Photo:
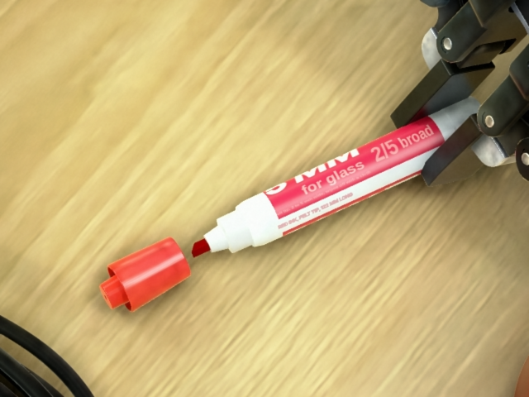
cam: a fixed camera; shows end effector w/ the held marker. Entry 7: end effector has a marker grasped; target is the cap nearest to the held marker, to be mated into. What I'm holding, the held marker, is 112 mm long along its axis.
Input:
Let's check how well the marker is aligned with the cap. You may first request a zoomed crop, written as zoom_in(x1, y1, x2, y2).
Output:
zoom_in(140, 190, 270, 320)
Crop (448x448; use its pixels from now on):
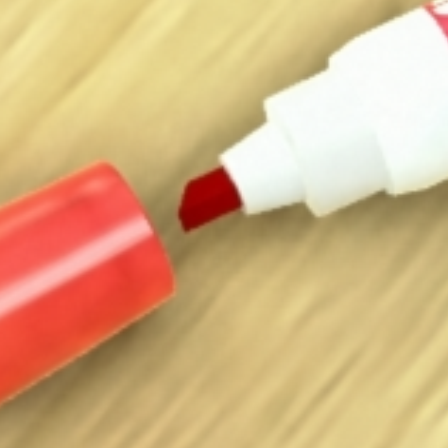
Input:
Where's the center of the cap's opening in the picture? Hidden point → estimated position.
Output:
x=138, y=227
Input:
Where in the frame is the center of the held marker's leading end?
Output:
x=176, y=217
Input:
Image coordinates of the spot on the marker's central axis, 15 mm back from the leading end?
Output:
x=313, y=154
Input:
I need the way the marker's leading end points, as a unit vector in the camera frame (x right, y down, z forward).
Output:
[-0.90, 0.41, -0.17]
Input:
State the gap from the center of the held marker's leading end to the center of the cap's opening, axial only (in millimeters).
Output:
3.4
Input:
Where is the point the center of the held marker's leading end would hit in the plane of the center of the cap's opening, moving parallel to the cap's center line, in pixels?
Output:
x=147, y=233
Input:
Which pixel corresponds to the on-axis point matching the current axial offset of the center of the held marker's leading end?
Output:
x=168, y=211
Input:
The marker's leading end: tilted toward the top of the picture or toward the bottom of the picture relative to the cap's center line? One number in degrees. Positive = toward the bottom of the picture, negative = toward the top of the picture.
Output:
-4
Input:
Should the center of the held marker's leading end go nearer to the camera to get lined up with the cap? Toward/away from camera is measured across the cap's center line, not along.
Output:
No
